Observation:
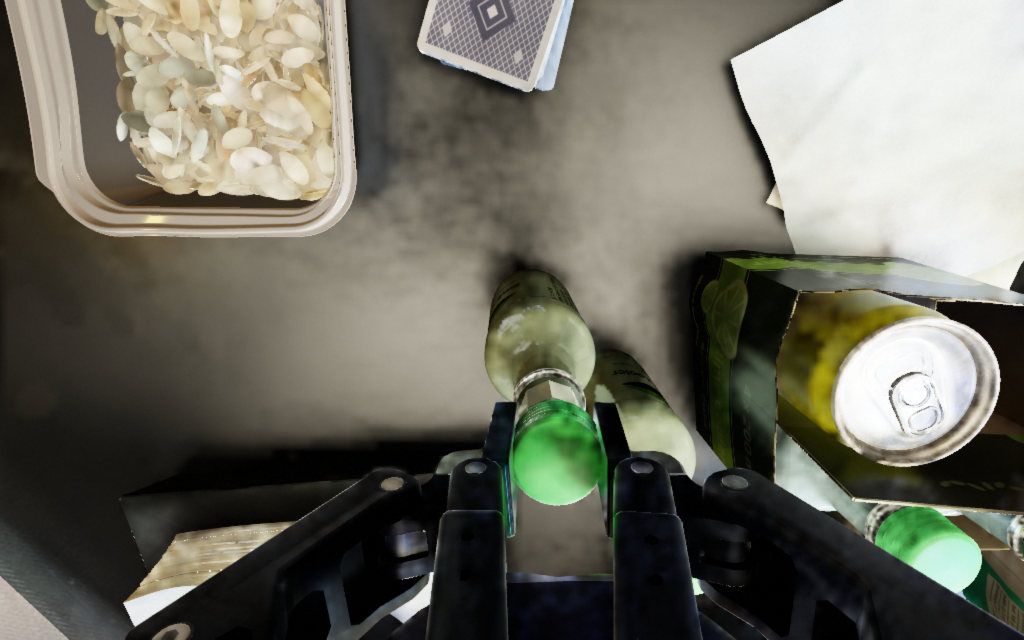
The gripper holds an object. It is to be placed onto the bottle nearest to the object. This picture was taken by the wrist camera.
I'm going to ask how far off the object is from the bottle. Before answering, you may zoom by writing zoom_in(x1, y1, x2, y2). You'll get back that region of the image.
zoom_in(500, 380, 620, 500)
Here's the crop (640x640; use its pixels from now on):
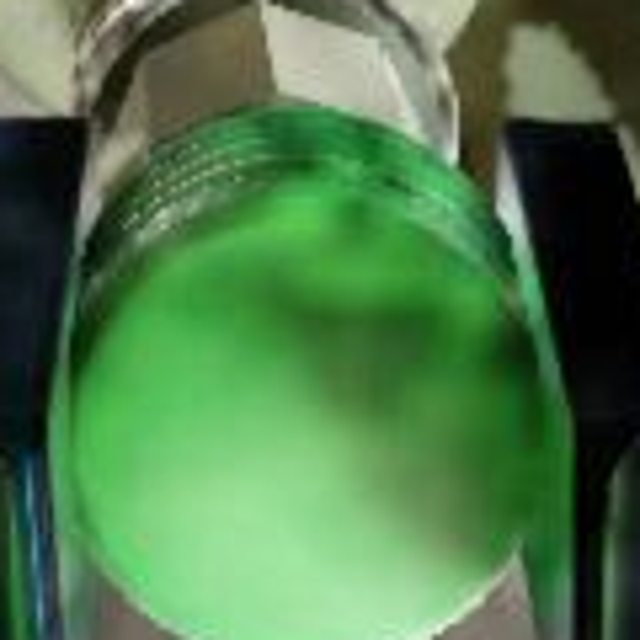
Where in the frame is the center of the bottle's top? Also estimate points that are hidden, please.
(284, 254)
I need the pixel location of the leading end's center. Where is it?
(298, 321)
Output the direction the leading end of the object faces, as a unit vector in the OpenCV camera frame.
[0.07, -0.14, 0.99]
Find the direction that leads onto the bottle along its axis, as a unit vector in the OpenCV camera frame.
[-0.01, -0.26, 0.97]
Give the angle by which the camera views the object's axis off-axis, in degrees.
20 degrees
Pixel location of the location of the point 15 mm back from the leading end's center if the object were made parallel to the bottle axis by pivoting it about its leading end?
(324, 461)
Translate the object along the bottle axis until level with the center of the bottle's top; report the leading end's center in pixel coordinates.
(287, 264)
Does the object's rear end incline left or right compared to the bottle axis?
left
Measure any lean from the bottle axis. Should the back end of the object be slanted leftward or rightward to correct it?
It should be slanted rightward.
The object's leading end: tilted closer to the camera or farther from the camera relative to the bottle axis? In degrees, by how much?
farther, 8 degrees
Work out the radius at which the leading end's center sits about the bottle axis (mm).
0.6 mm
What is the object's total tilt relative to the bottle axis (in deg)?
9 degrees
